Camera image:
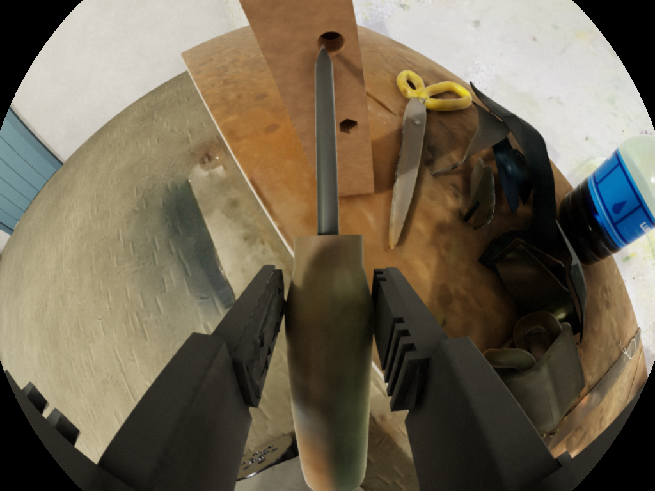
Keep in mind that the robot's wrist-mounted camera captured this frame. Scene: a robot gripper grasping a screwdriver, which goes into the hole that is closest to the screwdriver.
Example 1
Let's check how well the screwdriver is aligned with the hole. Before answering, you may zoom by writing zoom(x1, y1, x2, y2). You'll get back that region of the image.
zoom(270, 20, 370, 120)
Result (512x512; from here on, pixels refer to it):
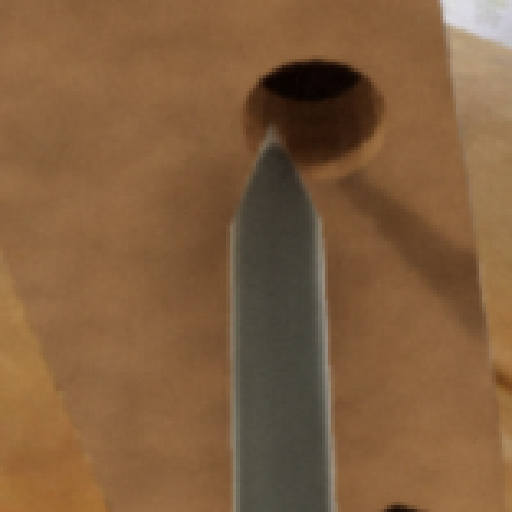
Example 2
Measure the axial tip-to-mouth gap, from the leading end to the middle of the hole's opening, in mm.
0.2 mm
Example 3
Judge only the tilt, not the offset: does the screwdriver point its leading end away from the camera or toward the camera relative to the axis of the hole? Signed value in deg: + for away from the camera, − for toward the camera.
-21.3
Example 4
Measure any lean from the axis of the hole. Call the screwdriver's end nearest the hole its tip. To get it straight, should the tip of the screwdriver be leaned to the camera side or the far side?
Lean it 21.3° to the far side.
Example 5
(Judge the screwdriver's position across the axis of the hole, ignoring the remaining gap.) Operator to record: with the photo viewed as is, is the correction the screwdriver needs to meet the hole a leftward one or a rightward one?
Rightward
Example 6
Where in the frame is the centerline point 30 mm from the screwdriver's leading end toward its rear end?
[284, 427]
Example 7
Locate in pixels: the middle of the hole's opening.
[314, 121]
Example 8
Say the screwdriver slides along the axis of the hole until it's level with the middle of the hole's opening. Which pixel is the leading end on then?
[272, 117]
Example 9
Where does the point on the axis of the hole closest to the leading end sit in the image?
[314, 122]
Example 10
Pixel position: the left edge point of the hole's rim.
[240, 124]
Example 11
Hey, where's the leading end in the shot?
[272, 117]
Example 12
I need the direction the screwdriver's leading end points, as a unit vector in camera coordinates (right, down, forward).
[-0.03, -1.00, 0.00]
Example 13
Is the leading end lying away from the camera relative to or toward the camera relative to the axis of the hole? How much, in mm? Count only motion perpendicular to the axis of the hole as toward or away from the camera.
toward, 0.5 mm
